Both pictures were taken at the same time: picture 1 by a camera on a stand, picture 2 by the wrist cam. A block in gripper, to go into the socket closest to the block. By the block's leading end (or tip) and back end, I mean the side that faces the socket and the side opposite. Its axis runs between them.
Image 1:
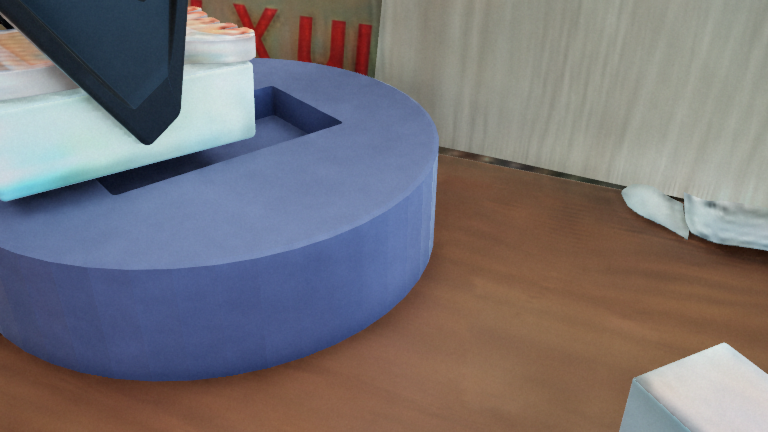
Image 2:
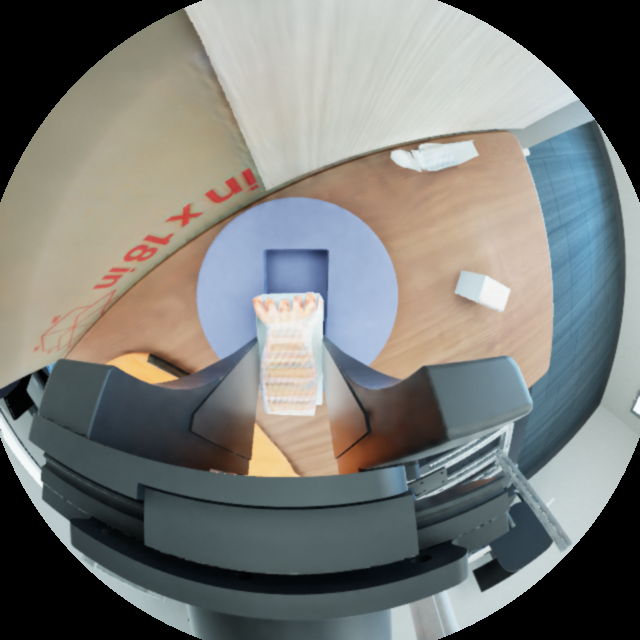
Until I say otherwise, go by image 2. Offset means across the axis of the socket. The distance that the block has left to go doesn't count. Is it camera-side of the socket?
No.
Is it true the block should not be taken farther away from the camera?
Yes
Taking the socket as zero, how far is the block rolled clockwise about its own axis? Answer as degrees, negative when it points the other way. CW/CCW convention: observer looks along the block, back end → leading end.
-1
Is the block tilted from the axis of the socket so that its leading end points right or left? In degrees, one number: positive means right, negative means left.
-1
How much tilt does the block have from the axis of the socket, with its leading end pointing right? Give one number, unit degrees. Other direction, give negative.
-1
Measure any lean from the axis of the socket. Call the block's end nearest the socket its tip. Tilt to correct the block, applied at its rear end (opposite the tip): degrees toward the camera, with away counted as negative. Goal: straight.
-3°
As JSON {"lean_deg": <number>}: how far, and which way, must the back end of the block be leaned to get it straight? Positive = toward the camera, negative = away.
{"lean_deg": -3}
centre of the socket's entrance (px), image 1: [205, 131]
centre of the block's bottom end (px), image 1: [114, 142]
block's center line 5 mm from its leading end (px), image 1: [111, 125]
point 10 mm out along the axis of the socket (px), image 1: [201, 99]
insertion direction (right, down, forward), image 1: [-0.01, 0.86, 0.52]
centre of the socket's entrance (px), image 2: [295, 305]
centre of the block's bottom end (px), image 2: [291, 344]
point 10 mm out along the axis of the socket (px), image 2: [295, 309]
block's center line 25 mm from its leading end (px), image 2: [290, 360]
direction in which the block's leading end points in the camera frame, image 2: [-0.08, -0.25, 0.96]
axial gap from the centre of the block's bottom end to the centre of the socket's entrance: 3 mm
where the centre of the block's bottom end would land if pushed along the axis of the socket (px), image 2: [292, 342]
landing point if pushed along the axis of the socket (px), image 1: [116, 152]
